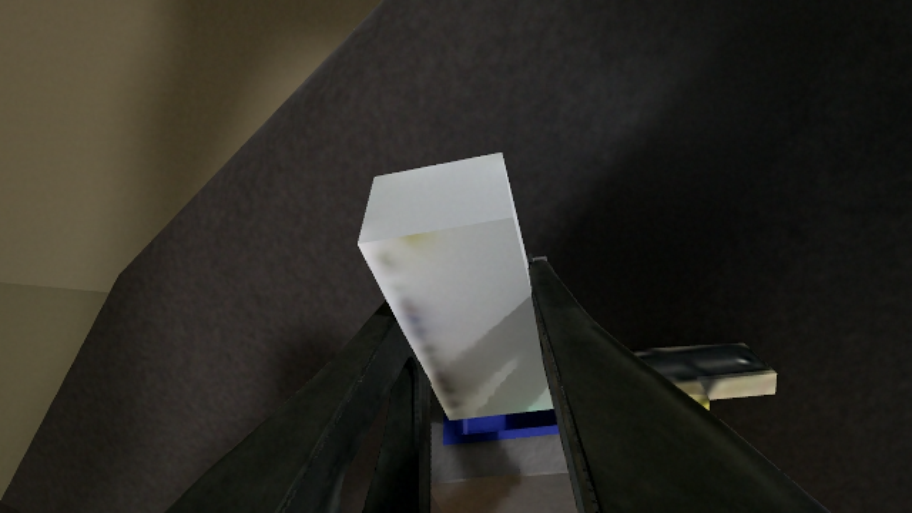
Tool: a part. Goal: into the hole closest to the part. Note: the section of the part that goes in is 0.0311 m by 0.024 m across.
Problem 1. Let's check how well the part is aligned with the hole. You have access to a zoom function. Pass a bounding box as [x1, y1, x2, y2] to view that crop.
[340, 63, 790, 513]
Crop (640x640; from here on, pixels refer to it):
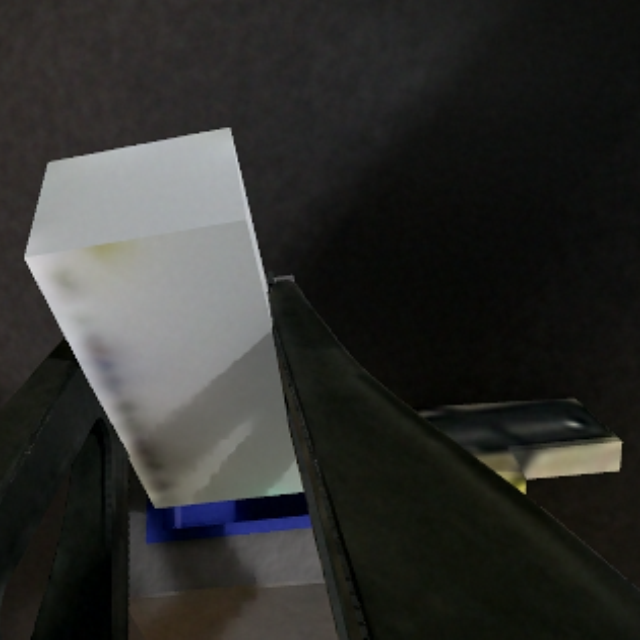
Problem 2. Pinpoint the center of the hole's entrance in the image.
[230, 471]
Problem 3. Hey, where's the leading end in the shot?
[226, 445]
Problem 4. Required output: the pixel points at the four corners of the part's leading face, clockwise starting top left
[155, 407], [291, 389], [311, 491], [154, 508]
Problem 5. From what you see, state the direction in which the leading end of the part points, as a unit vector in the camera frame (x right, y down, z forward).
[0.21, 0.73, 0.65]
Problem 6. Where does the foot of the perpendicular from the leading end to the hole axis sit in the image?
[220, 430]
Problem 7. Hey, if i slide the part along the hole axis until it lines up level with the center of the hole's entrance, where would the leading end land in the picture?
[237, 485]
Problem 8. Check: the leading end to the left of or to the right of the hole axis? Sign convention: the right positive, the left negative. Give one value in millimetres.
1
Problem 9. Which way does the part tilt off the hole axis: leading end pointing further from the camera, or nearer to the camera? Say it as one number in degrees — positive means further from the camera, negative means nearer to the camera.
1.9
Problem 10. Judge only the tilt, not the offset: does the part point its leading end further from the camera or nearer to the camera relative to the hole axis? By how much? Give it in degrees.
1.9° further
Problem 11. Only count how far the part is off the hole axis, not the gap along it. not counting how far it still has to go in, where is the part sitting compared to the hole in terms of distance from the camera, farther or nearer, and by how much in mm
nearer, 4 mm
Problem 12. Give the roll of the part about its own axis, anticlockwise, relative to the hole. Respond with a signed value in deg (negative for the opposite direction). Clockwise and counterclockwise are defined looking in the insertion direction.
0.5
